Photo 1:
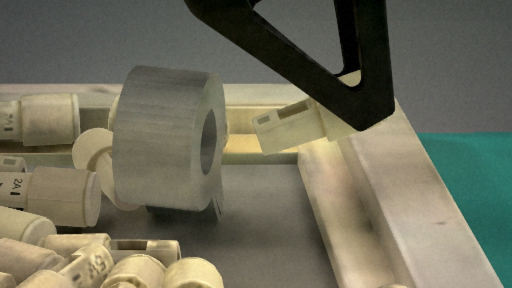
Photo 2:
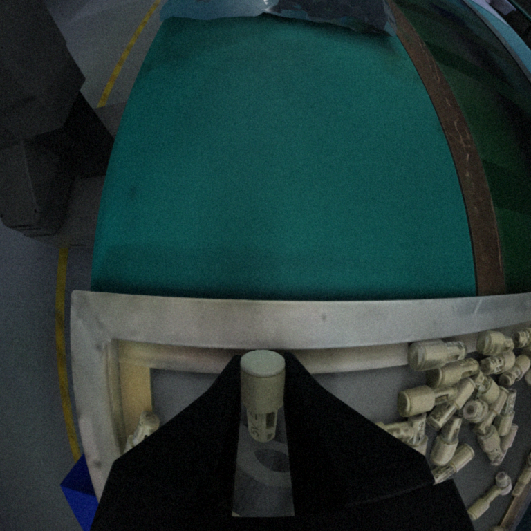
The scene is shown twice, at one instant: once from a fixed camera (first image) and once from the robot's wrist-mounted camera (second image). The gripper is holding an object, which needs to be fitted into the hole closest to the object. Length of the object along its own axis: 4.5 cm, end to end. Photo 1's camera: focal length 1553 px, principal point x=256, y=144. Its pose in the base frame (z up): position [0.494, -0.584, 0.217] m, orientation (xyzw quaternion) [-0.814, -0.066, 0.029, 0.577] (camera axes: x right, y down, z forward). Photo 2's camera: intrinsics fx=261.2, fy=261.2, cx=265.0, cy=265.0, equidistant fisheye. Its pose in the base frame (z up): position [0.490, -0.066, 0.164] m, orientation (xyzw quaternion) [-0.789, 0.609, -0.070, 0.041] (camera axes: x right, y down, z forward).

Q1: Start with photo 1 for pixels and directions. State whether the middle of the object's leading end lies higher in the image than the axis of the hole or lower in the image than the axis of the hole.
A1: higher

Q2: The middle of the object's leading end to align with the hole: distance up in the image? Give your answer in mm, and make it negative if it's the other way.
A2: -3.2

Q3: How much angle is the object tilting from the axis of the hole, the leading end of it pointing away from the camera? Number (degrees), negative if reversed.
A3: -11

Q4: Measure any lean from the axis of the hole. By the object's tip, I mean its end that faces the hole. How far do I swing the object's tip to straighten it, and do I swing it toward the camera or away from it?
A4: 11°, away from the camera

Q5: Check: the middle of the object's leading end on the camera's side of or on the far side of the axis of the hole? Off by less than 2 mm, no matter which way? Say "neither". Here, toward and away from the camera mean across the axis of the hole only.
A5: far side

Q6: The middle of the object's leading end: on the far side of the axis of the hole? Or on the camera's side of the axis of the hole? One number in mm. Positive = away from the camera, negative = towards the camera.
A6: 11.6

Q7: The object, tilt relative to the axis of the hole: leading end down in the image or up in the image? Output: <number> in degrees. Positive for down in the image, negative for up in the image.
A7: 25

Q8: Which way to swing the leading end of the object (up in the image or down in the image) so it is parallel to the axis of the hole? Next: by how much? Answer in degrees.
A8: up, 25°

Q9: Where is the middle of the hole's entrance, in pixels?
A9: x=208, y=141

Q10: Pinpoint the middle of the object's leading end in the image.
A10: x=257, y=137

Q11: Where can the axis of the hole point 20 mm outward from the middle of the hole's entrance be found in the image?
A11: x=266, y=148

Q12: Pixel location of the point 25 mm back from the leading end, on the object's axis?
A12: x=326, y=113

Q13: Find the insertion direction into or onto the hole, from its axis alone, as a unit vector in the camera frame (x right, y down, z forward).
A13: [-0.97, -0.10, 0.20]

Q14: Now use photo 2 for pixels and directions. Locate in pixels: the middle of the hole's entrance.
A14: x=274, y=460

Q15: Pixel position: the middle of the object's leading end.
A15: x=261, y=432

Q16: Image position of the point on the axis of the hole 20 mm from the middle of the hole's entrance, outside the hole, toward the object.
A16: x=288, y=429

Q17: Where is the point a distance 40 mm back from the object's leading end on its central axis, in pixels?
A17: x=262, y=369

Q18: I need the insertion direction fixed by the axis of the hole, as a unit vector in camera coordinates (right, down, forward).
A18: [-0.33, 0.93, -0.16]

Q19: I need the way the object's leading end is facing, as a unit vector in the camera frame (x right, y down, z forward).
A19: [-0.02, 0.98, 0.19]

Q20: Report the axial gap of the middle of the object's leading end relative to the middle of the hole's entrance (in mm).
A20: 14.0 mm

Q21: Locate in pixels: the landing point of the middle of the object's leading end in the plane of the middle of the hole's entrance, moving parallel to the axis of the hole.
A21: x=252, y=453

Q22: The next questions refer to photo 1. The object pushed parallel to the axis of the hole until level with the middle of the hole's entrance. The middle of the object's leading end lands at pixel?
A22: x=217, y=133
